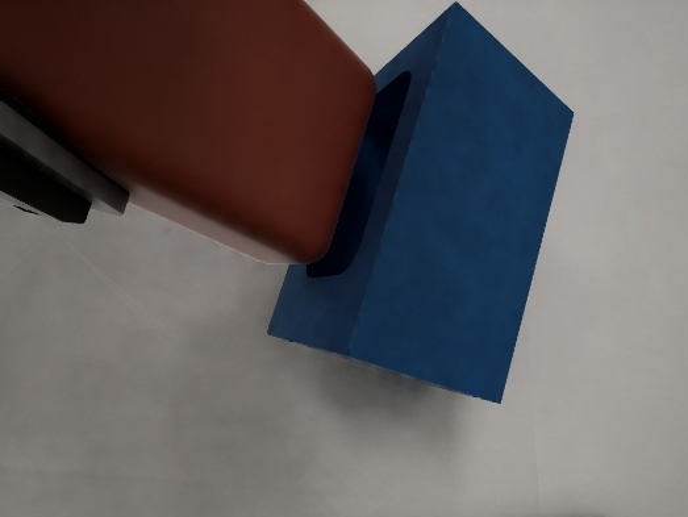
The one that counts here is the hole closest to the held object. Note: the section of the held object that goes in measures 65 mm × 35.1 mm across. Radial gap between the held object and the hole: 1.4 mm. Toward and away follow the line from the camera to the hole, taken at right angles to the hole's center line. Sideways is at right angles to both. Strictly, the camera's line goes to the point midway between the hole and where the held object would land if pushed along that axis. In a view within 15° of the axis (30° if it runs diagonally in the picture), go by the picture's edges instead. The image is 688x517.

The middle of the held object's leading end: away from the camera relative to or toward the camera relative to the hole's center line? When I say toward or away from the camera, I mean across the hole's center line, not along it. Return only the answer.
Away
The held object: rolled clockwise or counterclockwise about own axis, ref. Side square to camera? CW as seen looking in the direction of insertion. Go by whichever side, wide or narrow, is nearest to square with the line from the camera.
Counterclockwise
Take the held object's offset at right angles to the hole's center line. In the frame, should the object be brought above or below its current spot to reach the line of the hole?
Above
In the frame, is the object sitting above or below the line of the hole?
Below
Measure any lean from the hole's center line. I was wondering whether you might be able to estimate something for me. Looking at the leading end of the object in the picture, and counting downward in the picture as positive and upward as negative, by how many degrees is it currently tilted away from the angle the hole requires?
+6°
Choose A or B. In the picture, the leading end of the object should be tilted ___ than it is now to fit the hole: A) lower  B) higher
B
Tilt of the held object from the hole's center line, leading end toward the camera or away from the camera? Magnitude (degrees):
Away, 12°
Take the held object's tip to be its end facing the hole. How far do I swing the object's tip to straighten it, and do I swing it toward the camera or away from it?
12°, toward the camera
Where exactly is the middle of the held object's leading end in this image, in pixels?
[327, 179]
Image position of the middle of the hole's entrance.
[353, 179]
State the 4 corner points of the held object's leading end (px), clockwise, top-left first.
[326, 113], [382, 88], [329, 261], [278, 262]
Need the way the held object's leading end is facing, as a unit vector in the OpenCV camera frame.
[0.68, 0.30, 0.67]
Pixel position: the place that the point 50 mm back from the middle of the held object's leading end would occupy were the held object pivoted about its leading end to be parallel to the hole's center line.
[169, 93]
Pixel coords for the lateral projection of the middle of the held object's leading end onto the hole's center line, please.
[336, 169]
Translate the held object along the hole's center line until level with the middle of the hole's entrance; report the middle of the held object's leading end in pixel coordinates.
[345, 189]
